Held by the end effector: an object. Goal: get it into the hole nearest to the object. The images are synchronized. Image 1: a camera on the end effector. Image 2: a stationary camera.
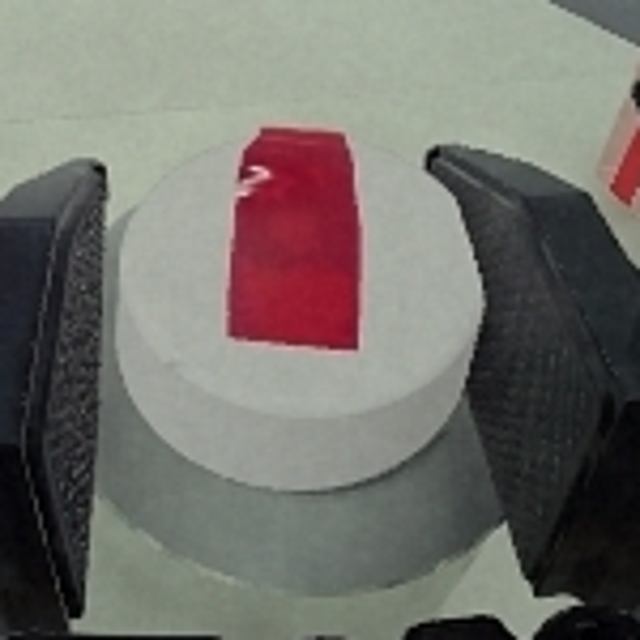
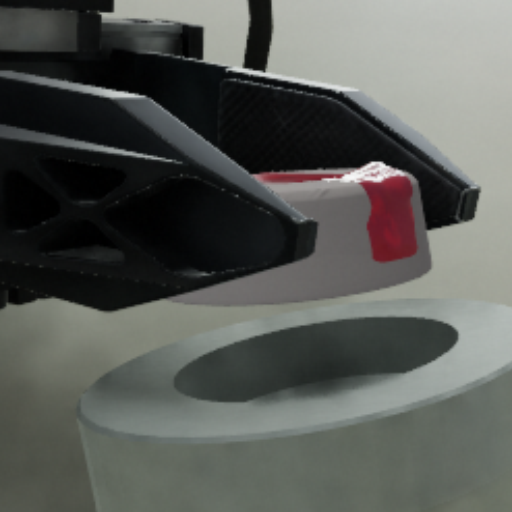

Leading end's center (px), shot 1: (296, 331)
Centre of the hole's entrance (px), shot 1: (310, 346)
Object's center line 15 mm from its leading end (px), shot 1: (306, 246)
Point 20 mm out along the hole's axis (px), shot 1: (336, 248)
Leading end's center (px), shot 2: (297, 277)
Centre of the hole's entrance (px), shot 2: (319, 354)
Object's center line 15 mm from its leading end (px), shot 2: (288, 178)
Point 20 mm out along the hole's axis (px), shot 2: (298, 221)
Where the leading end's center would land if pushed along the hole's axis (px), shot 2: (309, 346)
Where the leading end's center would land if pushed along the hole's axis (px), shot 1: (284, 379)

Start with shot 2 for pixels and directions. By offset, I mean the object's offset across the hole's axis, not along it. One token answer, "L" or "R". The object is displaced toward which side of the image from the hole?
L

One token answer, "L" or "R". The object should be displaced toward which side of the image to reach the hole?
R

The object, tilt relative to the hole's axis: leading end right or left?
Left

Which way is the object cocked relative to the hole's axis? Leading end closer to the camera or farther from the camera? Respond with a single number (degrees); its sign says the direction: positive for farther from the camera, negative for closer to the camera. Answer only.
-1

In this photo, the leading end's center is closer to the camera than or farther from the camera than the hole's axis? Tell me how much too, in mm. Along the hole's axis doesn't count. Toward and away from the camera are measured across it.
Farther, 6.0 mm
